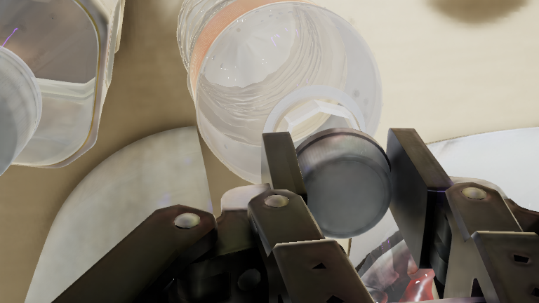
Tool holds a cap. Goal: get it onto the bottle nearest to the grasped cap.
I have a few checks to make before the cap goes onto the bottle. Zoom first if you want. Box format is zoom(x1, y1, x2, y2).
zoom(210, 30, 450, 270)
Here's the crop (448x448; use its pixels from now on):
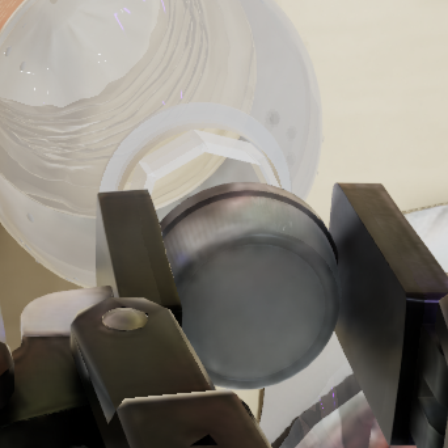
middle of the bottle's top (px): (210, 222)
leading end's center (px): (237, 275)
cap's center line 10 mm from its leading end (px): (250, 308)
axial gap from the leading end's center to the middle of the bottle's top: 4.3 mm
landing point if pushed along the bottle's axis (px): (230, 264)
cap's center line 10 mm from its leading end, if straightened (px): (257, 303)
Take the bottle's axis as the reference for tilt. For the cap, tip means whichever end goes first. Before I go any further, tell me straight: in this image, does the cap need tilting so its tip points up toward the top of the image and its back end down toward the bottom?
No
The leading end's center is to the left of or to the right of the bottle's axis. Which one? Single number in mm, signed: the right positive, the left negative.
+3.2
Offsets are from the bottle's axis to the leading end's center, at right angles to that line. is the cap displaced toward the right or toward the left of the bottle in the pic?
toward the right
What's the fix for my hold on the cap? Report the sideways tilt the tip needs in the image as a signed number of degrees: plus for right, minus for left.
-5°
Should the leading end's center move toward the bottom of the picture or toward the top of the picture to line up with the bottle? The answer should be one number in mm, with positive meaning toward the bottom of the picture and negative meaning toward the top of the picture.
-7.1
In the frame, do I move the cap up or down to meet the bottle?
up
